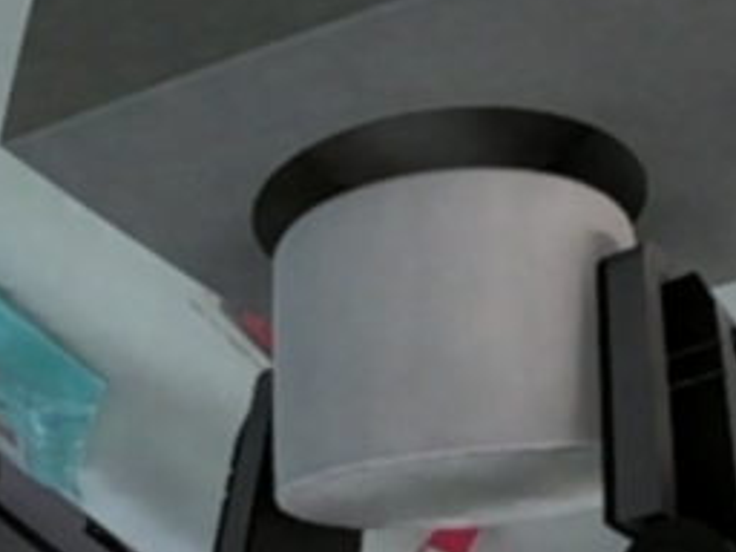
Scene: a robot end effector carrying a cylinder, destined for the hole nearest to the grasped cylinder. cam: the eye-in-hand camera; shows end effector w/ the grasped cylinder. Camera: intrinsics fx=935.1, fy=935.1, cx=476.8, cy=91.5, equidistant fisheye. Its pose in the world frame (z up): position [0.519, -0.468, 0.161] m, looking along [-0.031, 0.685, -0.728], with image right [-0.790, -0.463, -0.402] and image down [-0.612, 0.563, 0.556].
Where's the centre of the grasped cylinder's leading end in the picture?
(454, 256)
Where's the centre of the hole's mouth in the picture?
(451, 222)
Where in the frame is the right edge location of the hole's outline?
(646, 200)
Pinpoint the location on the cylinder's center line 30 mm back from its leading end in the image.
(472, 449)
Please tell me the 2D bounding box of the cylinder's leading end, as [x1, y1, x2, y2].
[274, 163, 630, 322]
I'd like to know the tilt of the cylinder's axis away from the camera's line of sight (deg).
65°
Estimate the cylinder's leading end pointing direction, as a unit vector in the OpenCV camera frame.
[-0.09, -0.81, 0.58]
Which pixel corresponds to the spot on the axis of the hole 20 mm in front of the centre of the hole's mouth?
(465, 348)
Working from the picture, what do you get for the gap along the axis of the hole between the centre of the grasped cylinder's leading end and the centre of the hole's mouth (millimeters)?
3.3 mm
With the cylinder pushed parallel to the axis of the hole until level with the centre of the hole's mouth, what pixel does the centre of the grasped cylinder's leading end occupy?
(452, 237)
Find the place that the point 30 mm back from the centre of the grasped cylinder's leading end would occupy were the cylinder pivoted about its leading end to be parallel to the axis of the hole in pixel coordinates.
(474, 448)
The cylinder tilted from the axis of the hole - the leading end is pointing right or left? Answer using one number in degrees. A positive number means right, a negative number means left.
1
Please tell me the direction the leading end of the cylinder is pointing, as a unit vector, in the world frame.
[0.55, -0.02, -0.83]
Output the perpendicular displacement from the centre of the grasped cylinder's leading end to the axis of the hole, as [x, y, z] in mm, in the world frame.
[1.8, -4.2, 1.2]
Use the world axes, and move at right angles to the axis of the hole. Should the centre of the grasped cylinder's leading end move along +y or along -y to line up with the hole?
-y
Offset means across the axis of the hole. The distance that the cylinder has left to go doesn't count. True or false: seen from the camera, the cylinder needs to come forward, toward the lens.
True
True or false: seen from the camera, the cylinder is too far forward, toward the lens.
False
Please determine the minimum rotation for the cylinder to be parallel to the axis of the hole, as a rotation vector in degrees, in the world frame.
[1, 0, 1]
